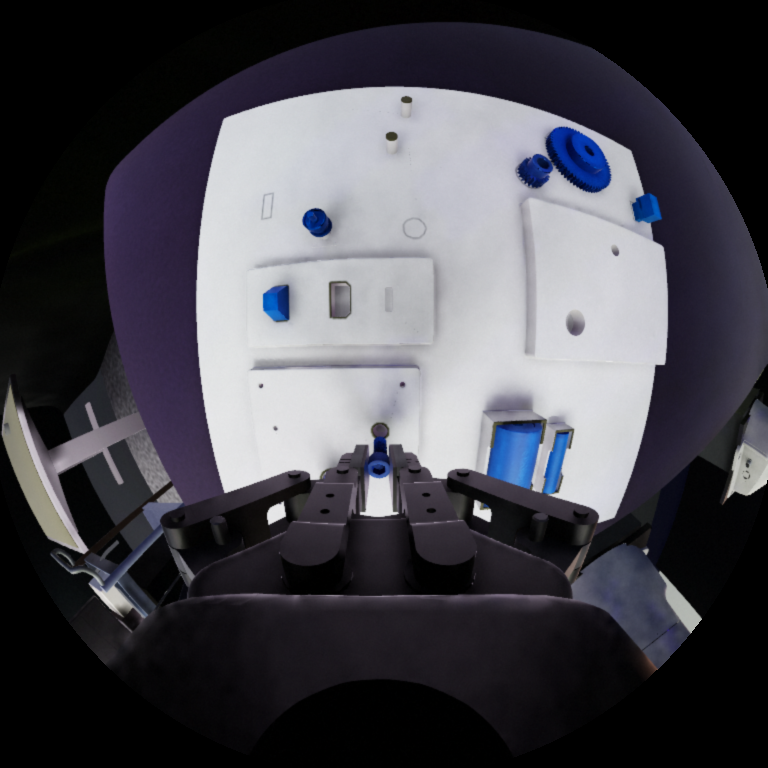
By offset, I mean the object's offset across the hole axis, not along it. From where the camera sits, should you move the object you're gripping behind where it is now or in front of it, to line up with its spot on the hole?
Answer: In front

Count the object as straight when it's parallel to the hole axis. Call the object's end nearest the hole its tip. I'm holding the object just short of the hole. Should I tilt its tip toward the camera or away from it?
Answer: Away from the camera.

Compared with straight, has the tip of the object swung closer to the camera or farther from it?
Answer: closer

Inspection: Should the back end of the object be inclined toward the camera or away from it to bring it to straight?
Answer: The back end should be inclined 8° toward the camera.

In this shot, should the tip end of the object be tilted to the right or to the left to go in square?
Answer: It should be tilted to the right.

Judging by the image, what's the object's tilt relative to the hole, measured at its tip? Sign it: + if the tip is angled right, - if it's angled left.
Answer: -2°

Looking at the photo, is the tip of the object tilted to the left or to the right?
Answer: To the left.
